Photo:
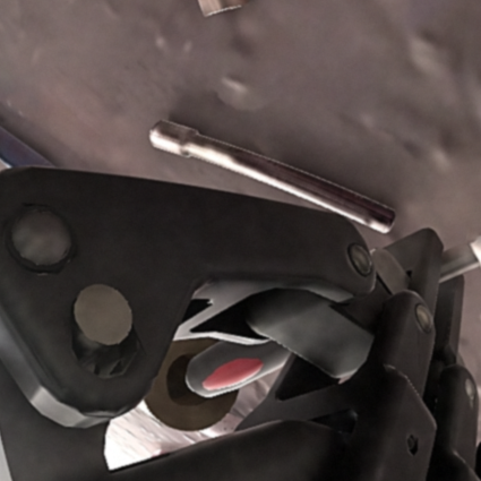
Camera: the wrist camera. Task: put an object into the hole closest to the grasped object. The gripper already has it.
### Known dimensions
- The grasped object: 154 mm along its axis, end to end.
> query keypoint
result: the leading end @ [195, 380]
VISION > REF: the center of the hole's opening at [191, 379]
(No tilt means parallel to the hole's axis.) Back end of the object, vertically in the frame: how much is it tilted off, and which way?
20.0°, up

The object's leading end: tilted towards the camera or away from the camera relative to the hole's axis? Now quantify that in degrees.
Towards, 15.8°

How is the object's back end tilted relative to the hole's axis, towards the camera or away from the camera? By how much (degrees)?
Away, 15.8°
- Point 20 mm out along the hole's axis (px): [206, 382]
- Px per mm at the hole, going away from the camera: 2.3
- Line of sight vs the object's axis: 37.3°
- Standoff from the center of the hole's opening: 5.0 mm
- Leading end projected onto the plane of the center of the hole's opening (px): [192, 379]
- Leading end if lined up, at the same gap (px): [195, 380]
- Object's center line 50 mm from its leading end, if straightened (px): [241, 387]
